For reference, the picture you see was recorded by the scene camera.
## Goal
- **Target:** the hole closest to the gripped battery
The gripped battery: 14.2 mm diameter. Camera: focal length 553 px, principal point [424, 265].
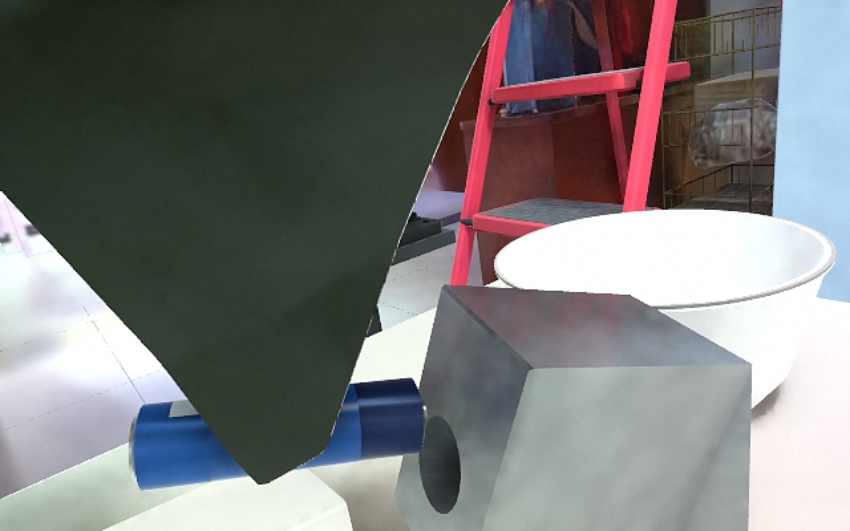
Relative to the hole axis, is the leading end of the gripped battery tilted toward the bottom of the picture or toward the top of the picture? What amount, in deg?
up, 3°
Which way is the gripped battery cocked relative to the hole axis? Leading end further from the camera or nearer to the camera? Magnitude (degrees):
nearer, 11°
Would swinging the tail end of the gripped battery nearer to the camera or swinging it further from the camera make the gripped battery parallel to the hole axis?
nearer
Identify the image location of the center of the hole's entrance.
[438, 463]
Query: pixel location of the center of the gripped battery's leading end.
[423, 413]
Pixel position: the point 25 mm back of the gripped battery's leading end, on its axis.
[290, 429]
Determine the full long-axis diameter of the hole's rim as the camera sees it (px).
99 px
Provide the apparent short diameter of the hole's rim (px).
41 px
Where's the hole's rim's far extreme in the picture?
[419, 463]
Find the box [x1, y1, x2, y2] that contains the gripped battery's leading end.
[416, 382, 432, 445]
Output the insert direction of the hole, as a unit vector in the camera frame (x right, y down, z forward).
[0.90, 0.06, 0.42]
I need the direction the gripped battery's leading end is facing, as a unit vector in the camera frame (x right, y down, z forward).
[0.96, -0.04, 0.26]
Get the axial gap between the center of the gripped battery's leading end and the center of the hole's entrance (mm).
3 mm
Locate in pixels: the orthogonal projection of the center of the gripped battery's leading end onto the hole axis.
[425, 464]
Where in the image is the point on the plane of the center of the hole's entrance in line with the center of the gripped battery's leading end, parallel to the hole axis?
[436, 412]
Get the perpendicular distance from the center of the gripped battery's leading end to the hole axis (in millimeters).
9 mm
